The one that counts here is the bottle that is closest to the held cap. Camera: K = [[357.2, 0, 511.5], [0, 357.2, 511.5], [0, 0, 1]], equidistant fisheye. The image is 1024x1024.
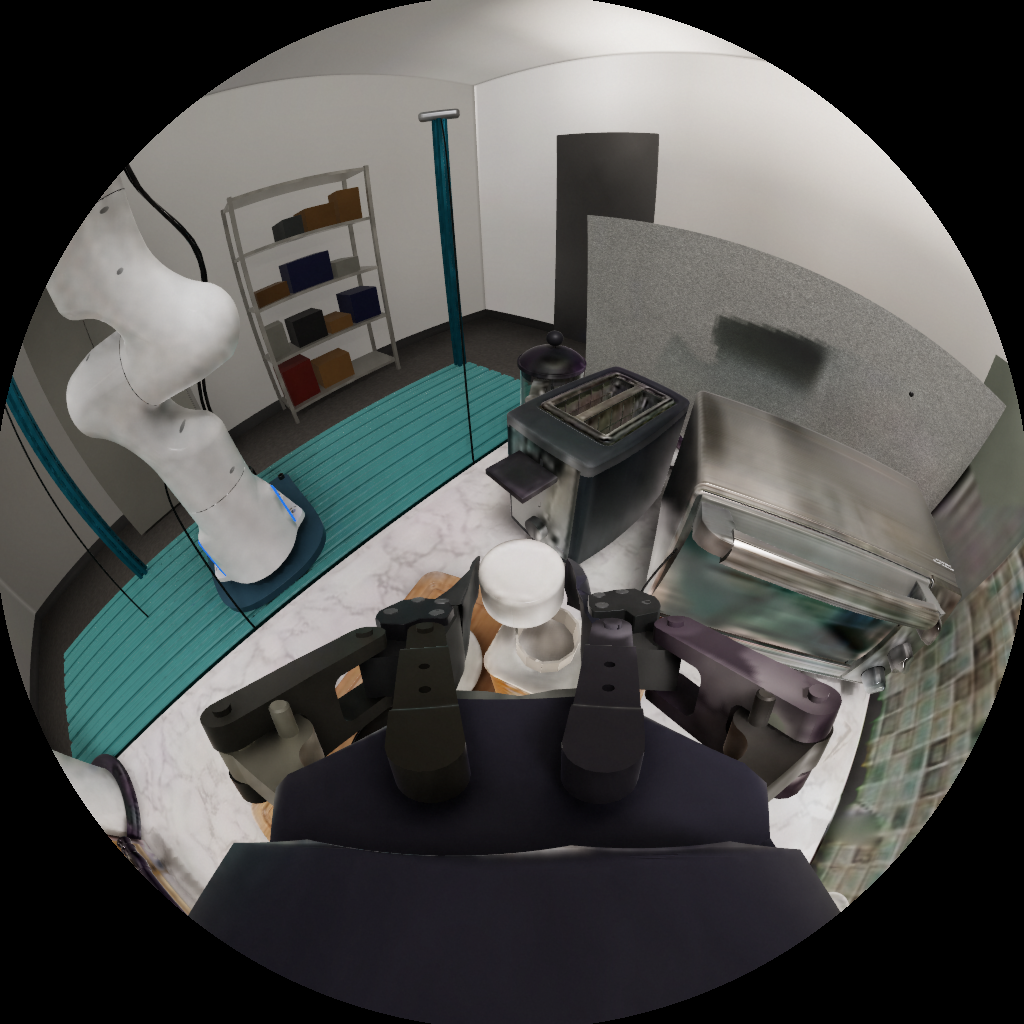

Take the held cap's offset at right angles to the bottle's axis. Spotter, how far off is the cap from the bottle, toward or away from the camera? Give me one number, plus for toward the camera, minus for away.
-11.1 mm
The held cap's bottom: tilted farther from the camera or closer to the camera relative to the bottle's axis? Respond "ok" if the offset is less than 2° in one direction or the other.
Closer
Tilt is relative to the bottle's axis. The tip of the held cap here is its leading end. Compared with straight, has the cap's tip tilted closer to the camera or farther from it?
Closer to the camera.
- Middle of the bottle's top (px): (548, 633)
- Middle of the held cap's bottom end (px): (522, 594)
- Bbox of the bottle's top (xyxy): [515, 604, 580, 664]
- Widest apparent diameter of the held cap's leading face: 81 px
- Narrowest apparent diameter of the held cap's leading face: 65 px
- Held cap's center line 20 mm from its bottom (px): (522, 569)
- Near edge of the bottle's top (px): (546, 664)
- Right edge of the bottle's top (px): (581, 634)
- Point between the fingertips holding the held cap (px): (522, 578)
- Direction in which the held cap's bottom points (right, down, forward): [0.04, 0.76, 0.65]
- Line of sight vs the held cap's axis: 36.0°
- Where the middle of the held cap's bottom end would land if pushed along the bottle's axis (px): (522, 613)
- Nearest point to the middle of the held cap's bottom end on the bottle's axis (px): (550, 615)
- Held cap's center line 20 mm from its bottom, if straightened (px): (523, 574)
